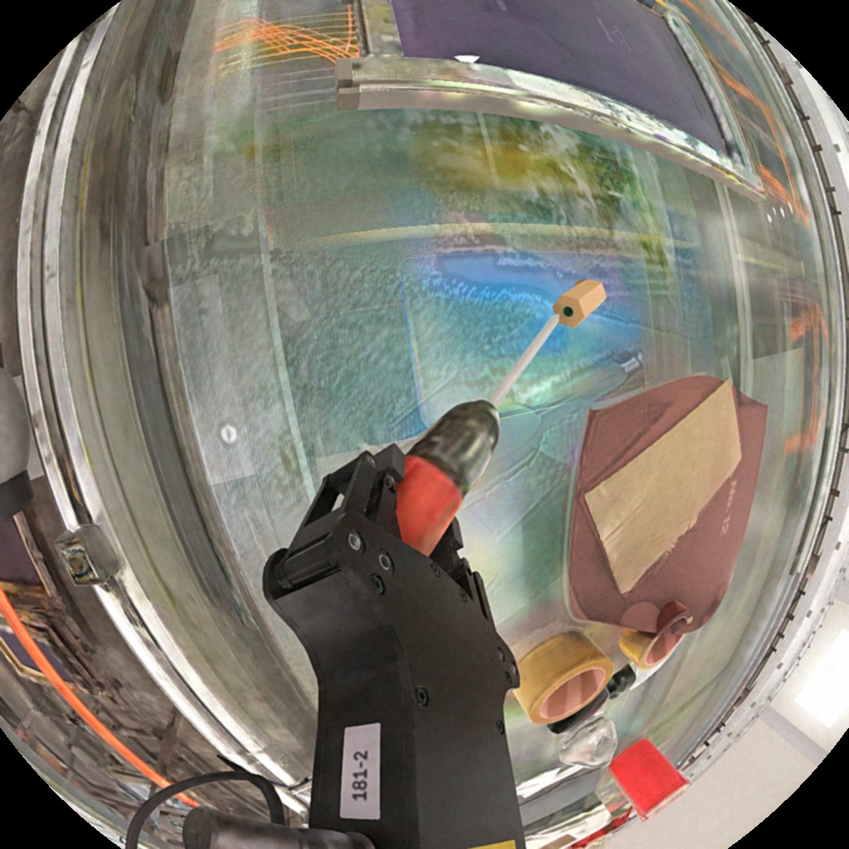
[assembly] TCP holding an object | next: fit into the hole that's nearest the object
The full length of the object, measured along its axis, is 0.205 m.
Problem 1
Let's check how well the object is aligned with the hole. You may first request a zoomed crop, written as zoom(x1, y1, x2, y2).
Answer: zoom(510, 250, 610, 350)
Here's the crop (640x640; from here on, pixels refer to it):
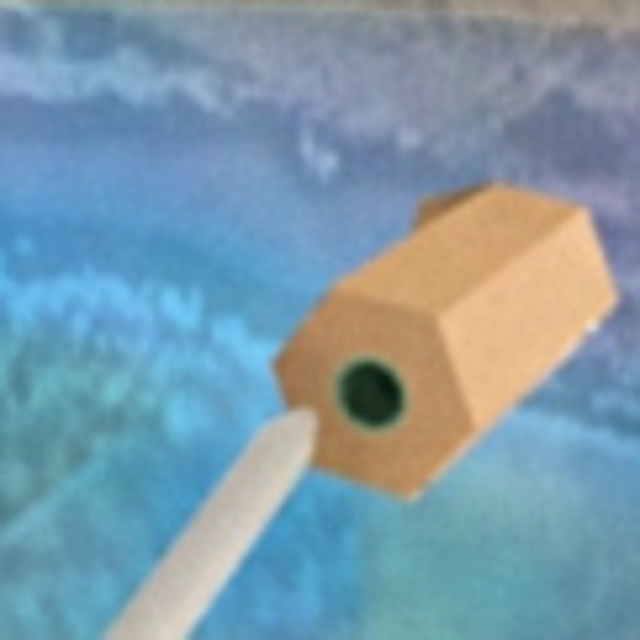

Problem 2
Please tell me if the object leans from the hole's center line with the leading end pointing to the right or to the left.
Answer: left

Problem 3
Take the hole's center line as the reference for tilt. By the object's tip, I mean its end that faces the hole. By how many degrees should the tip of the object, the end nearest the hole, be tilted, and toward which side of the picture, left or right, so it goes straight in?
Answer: 4° to the right

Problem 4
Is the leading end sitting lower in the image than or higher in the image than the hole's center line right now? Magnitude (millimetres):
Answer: 3.5 mm lower

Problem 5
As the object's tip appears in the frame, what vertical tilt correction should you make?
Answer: Tip tilted down

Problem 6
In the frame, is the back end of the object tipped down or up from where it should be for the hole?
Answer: down
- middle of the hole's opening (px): (371, 394)
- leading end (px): (307, 414)
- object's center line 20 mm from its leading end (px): (235, 516)
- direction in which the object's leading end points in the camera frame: [0.59, -0.68, 0.45]
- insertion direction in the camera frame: [0.66, -0.51, 0.56]
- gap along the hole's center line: 2.4 mm
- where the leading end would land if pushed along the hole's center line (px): (316, 408)
